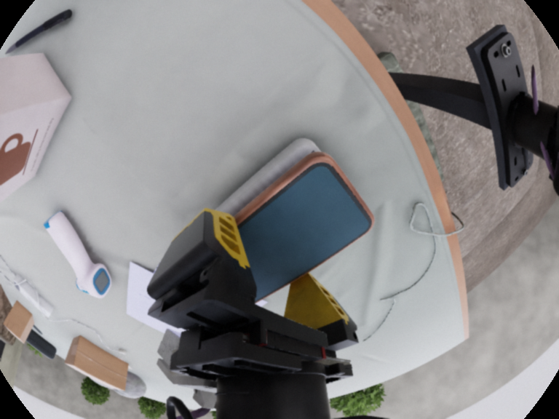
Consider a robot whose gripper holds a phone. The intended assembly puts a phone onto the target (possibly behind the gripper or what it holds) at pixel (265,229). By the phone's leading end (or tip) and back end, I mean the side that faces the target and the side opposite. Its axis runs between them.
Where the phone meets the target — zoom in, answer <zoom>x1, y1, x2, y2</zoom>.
<zoom>140, 80, 400, 340</zoom>
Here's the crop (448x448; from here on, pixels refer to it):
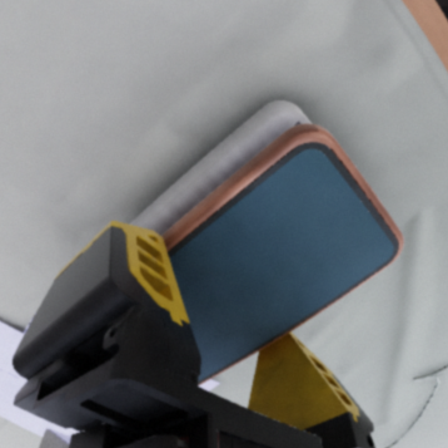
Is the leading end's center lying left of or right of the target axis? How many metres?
Right, 0.0006 m
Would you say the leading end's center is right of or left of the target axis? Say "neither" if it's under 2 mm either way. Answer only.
neither
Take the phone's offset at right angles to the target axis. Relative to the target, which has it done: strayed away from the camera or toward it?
away
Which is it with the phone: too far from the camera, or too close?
Too far from the camera, 8.6 mm.
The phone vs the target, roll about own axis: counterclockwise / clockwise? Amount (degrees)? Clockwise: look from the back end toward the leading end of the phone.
Clockwise, 0.2°
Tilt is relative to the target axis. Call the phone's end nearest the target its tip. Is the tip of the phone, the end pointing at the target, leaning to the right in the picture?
No
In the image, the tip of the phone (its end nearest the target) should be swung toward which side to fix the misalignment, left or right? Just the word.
right
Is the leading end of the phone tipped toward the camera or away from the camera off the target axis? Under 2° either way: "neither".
neither
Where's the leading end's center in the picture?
(217, 291)
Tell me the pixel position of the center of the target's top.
(215, 257)
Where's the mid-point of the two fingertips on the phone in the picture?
(218, 293)
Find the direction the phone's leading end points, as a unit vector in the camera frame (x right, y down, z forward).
[-0.12, -0.56, 0.82]
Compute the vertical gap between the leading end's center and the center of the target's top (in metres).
0.0148 m
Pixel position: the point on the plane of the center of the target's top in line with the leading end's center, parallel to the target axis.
(216, 270)
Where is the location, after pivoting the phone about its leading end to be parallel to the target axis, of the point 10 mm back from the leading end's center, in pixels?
(217, 307)
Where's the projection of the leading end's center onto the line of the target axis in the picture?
(215, 277)
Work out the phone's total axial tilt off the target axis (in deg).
3.7°
